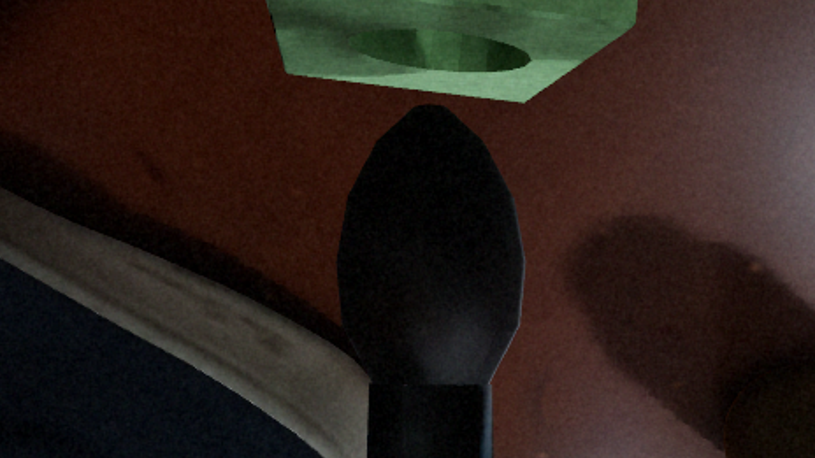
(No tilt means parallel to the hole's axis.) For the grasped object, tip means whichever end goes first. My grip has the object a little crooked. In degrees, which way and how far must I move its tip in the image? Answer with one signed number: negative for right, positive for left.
-5.9°
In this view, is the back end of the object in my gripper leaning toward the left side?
No
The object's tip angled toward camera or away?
away
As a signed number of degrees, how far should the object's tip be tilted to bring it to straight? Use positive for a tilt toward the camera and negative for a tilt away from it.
+7.6°
